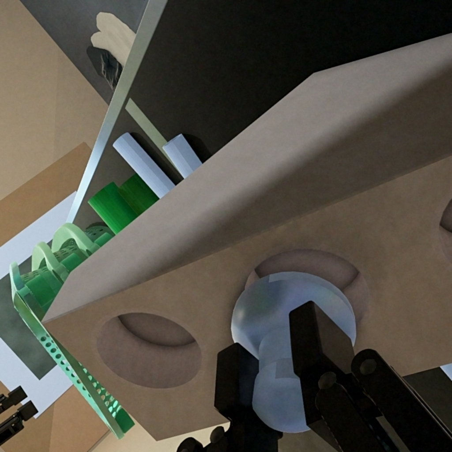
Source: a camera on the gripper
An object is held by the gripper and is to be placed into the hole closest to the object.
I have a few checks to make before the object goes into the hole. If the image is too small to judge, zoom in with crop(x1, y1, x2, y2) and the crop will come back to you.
crop(110, 172, 390, 452)
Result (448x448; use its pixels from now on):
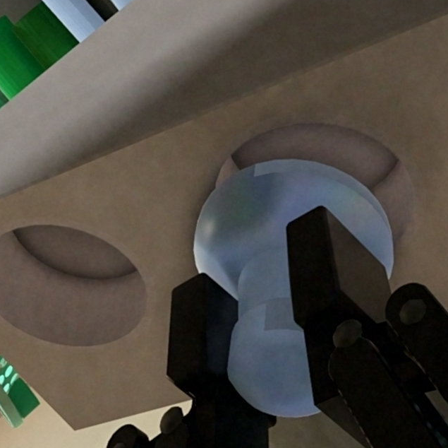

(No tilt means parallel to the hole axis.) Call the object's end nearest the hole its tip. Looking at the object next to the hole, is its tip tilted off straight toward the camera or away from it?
Its tip is tilted off away from the camera.

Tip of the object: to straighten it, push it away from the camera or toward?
Toward

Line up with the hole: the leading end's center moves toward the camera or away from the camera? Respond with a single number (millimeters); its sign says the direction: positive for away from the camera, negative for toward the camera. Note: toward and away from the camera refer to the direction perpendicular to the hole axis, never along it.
-5.6

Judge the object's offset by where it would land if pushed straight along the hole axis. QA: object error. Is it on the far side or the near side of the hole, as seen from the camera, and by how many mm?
Far side, 5.6 mm
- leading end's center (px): (292, 241)
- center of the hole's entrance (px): (312, 201)
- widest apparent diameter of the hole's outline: 199 px
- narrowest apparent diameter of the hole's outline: 149 px
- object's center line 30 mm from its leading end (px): (286, 364)
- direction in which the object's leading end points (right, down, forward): [0.14, -0.45, 0.88]
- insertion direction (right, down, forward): [0.13, -0.55, 0.82]
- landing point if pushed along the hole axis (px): (293, 223)
